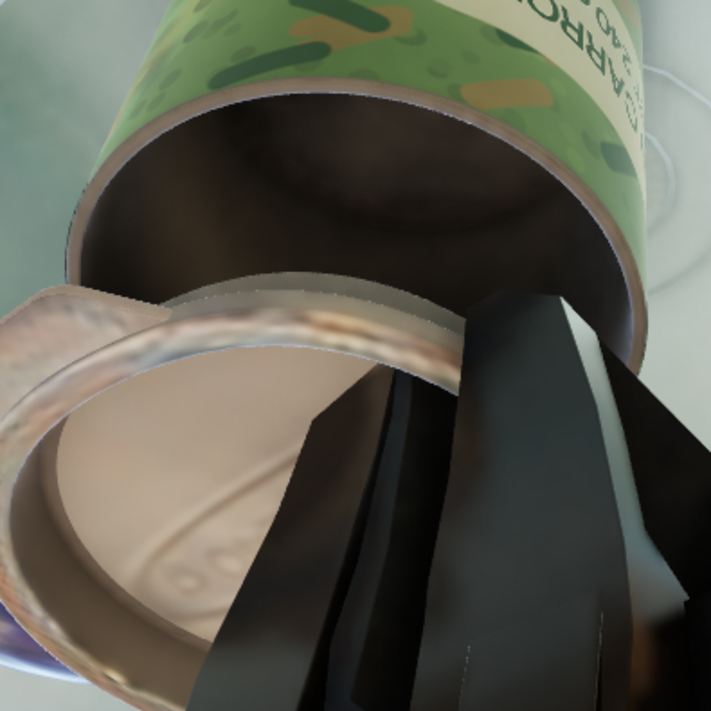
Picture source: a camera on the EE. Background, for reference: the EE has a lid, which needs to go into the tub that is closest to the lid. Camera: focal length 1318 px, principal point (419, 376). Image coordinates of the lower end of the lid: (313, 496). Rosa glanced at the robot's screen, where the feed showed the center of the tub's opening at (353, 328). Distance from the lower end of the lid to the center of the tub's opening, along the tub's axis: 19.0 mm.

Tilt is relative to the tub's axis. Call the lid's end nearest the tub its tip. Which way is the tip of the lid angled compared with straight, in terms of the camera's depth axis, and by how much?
Away from the camera, 4°

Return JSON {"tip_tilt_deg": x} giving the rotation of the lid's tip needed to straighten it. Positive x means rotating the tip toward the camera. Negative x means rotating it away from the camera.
{"tip_tilt_deg": 4}
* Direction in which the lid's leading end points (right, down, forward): [0.11, -0.66, 0.74]
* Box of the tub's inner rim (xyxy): [83, 96, 629, 502]
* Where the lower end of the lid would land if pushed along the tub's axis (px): (341, 363)

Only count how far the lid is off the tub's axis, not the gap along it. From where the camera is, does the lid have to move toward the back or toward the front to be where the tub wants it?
front

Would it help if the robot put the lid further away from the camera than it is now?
No
